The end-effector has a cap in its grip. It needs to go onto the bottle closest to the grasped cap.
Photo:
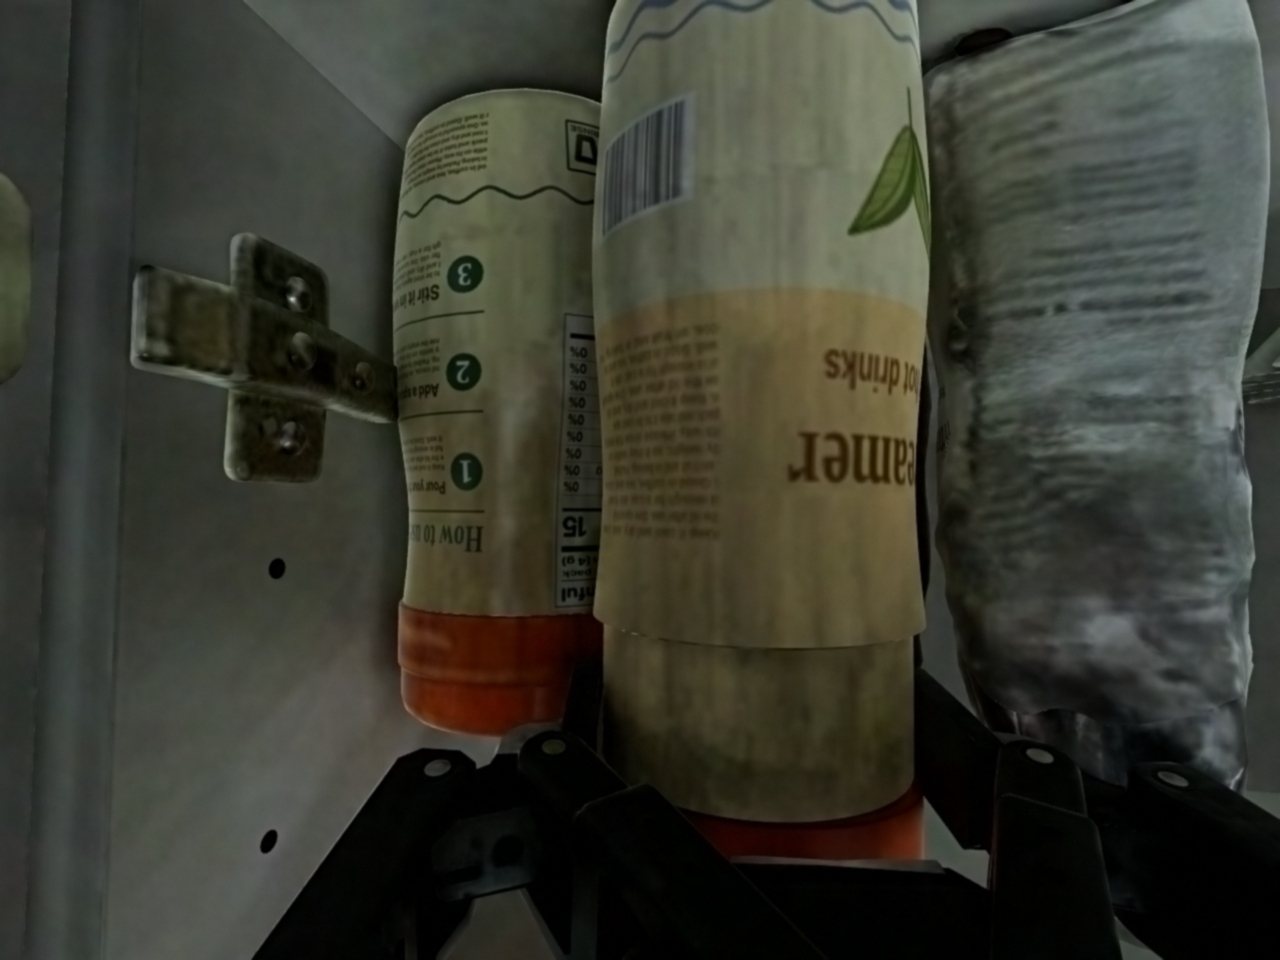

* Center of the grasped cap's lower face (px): (753, 758)
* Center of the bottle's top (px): (753, 746)
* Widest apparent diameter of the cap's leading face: 328 px
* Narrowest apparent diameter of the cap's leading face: 103 px
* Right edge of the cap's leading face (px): (921, 775)
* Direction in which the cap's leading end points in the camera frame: [0.04, -0.99, 0.12]
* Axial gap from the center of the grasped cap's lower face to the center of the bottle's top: 5 mm
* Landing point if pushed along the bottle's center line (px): (753, 736)
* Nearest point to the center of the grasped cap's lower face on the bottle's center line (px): (753, 769)

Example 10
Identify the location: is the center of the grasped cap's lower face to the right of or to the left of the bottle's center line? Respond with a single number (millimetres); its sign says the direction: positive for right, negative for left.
0

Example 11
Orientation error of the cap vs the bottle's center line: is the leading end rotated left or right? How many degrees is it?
Right, 1°

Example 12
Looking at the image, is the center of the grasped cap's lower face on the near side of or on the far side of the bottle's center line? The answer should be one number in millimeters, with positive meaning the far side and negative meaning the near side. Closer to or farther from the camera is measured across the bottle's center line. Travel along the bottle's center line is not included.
6

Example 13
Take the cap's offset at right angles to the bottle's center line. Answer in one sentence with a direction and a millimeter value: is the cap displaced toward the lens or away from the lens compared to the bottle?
It is displaced 6 mm away from the lens.

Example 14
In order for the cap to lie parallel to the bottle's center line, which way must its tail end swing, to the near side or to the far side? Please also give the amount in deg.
Far side, 5°
